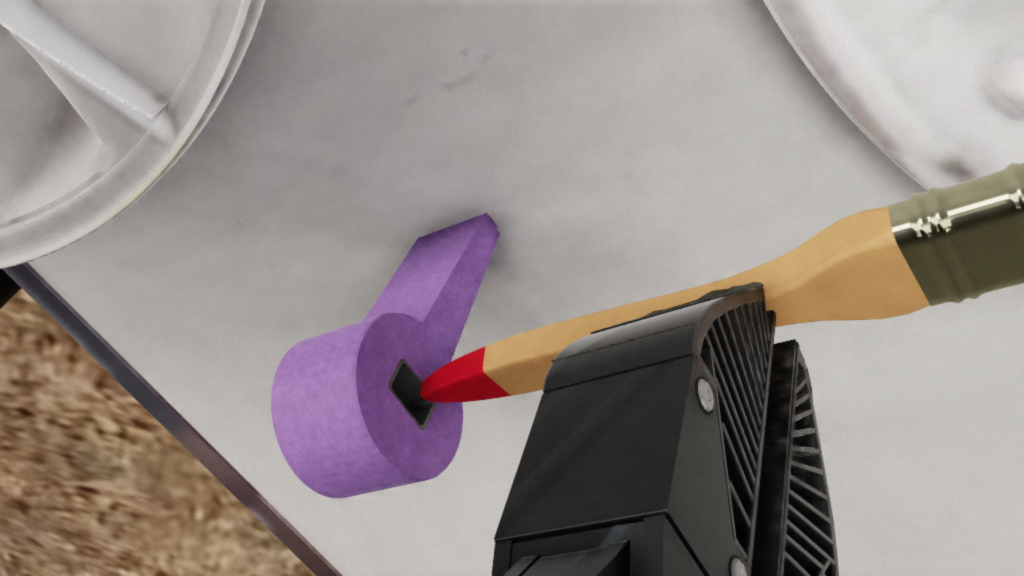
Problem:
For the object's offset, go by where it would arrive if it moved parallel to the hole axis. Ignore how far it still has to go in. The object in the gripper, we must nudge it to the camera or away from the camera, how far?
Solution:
To the camera, 4 mm.

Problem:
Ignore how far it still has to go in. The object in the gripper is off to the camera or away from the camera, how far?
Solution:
Away from the camera, 4 mm.

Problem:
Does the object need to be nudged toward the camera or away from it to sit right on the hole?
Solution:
Toward it

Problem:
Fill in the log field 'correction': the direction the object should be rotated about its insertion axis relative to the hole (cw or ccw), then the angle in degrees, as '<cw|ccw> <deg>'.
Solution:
cw 17

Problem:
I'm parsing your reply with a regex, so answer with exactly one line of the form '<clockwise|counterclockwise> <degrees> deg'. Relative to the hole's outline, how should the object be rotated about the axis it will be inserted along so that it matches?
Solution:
clockwise 17 deg

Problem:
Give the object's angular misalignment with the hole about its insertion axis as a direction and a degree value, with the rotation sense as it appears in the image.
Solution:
anticlockwise 17 deg

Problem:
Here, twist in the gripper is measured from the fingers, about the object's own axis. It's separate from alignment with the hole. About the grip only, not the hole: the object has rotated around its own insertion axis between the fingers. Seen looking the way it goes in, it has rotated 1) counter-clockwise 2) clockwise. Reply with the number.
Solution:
1
